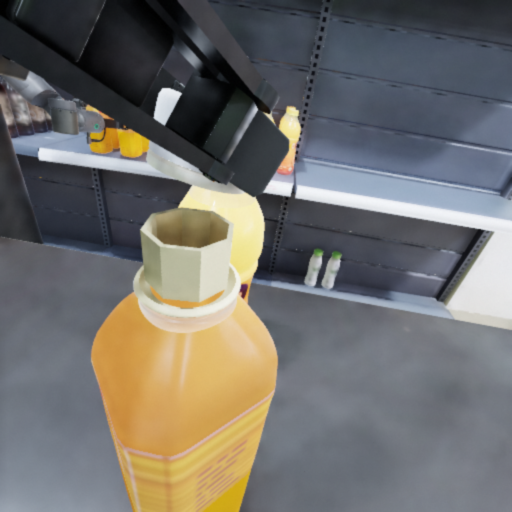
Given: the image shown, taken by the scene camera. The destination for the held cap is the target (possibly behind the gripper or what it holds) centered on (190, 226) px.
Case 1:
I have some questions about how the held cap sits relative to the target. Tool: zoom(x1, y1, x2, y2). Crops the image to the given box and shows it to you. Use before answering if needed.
zoom(80, 110, 290, 320)
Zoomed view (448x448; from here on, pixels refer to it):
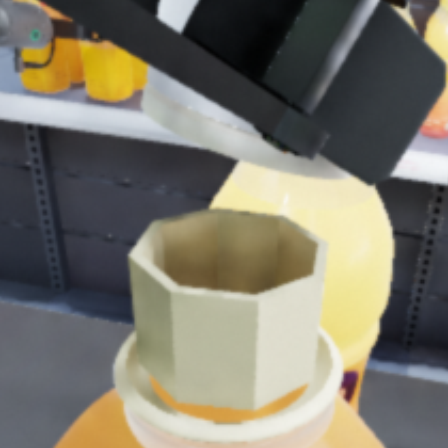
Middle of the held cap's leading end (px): (253, 138)
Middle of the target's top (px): (234, 248)
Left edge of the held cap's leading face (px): (142, 104)
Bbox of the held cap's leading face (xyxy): [141, 99, 354, 181]
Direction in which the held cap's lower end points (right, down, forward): [-0.33, 0.85, 0.40]
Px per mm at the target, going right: 7.6
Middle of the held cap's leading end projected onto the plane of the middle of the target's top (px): (252, 196)
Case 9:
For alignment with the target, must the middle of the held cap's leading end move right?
No
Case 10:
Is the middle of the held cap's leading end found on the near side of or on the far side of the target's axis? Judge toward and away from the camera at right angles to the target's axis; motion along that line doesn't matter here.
Far side
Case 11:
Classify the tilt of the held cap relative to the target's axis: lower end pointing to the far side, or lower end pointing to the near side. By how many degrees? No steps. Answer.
Near side, 6°
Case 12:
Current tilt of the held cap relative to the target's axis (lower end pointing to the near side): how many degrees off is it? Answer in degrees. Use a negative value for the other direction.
6
